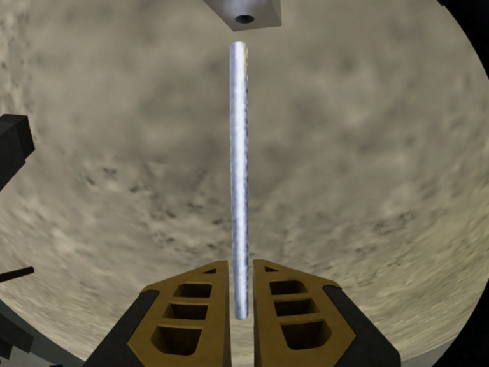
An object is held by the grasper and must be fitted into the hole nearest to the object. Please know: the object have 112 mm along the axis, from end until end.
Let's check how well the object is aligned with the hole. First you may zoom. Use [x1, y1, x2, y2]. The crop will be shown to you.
[190, 0, 330, 140]
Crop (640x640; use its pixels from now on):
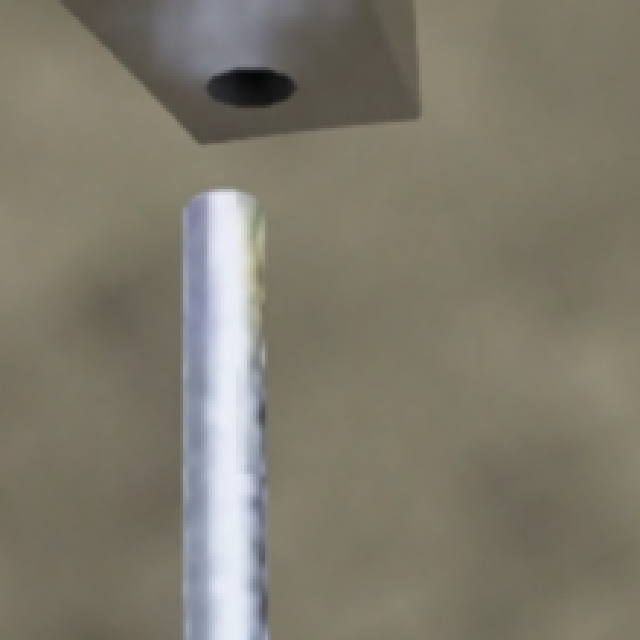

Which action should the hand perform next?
Move the object 2.2 mm to the right and 3.9 mm toward the viewer. Then slide it straight in.

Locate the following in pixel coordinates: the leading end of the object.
[223, 201]

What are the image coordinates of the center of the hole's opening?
[250, 88]

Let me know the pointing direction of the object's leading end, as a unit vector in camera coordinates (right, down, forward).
[-0.01, -0.98, -0.20]

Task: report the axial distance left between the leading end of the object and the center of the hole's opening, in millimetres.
8.4 mm

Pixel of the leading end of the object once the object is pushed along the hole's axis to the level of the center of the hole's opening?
[222, 109]
